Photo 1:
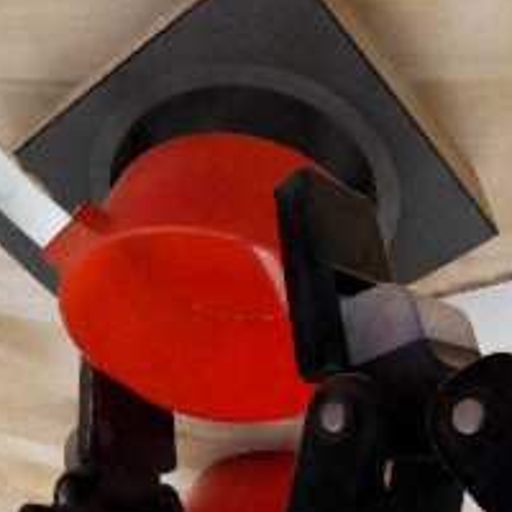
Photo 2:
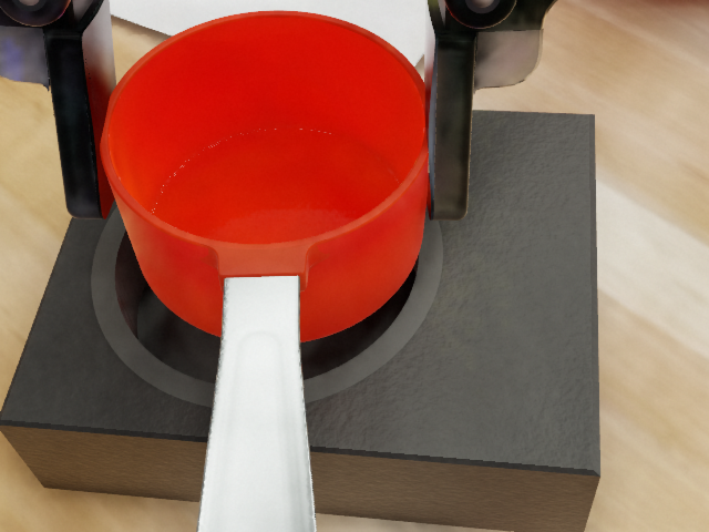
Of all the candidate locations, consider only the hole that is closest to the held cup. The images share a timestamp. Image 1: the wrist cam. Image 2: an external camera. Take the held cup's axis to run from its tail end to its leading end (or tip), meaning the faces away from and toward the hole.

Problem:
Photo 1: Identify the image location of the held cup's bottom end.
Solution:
(234, 236)
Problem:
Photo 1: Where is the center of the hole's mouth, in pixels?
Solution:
(240, 209)
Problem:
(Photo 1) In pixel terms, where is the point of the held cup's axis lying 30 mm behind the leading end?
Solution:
(210, 333)
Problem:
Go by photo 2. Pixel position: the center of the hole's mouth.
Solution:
(266, 253)
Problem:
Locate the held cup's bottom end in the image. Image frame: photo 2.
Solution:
(280, 229)
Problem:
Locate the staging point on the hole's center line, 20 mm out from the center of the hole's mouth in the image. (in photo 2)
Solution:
(252, 193)
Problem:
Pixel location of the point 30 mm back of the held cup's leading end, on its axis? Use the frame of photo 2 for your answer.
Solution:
(268, 129)
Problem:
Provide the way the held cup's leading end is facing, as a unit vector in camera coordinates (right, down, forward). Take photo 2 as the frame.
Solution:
[0.02, 0.60, 0.80]
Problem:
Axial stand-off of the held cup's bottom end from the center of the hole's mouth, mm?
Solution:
5.3 mm
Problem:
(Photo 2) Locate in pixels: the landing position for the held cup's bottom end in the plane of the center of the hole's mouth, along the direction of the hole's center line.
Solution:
(283, 244)
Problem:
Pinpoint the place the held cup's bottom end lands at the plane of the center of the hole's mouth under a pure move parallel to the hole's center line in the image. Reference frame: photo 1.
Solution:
(237, 222)
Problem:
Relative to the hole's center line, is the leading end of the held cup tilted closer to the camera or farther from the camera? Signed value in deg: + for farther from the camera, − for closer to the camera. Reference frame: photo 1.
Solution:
-3
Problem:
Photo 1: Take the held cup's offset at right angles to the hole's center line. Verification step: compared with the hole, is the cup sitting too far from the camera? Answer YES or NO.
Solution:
YES
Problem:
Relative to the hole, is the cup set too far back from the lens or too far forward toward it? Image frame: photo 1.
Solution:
Too far back from the lens, 4.3 mm.
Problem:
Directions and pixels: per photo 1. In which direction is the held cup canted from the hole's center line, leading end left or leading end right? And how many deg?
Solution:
right, 1°
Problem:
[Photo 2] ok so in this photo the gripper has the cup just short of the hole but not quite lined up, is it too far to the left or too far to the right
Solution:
too far to the right
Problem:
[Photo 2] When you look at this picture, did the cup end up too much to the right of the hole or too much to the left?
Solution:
right
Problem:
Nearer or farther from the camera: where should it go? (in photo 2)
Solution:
nearer
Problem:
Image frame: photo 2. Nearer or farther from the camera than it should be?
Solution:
farther
